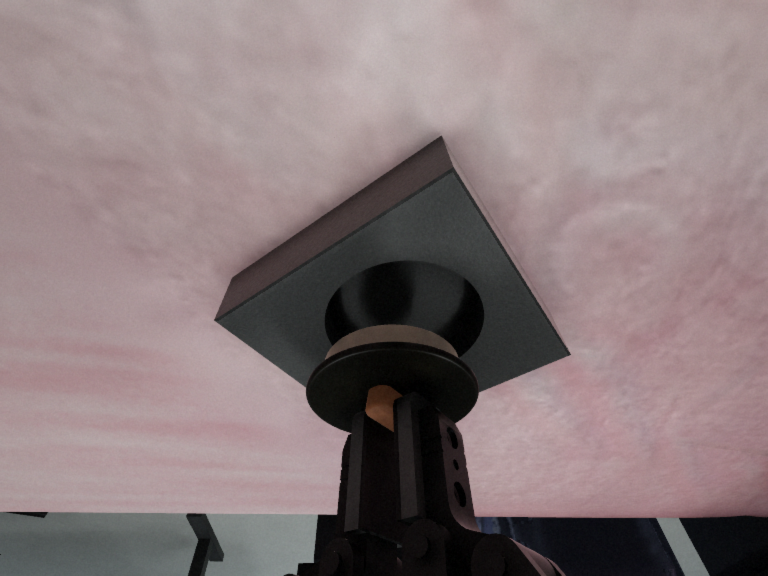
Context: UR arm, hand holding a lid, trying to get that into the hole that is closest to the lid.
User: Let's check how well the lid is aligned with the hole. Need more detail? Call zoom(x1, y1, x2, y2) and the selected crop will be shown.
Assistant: zoom(270, 180, 580, 490)
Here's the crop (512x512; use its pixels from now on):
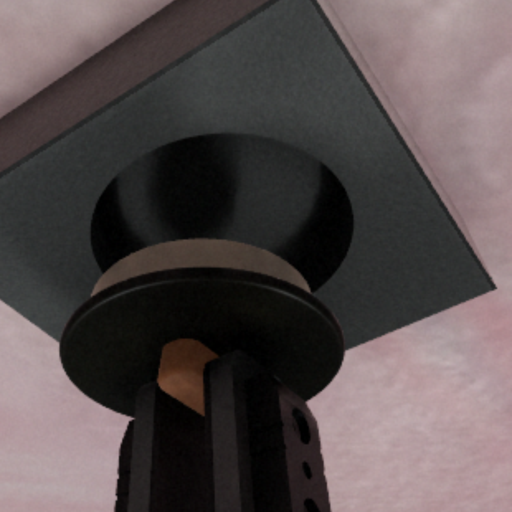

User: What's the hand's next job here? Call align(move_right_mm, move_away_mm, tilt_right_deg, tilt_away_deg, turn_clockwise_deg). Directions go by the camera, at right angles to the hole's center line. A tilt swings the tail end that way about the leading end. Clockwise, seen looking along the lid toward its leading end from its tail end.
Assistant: align(5.8, -6.5, 2, -5, 0)

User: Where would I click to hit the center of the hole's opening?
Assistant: (221, 239)

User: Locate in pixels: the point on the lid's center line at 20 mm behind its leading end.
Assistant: (202, 391)

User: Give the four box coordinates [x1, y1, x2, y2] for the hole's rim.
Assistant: [91, 133, 353, 323]

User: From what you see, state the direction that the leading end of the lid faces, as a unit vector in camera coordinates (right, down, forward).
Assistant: [0.00, -0.70, 0.71]

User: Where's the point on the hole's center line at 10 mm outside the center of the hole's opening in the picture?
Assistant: (224, 271)

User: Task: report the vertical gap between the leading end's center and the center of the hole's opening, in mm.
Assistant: 14.6 mm

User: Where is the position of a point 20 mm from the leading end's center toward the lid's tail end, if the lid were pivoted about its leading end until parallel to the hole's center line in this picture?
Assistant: (204, 387)

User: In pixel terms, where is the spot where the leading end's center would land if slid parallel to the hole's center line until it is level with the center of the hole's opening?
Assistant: (198, 260)
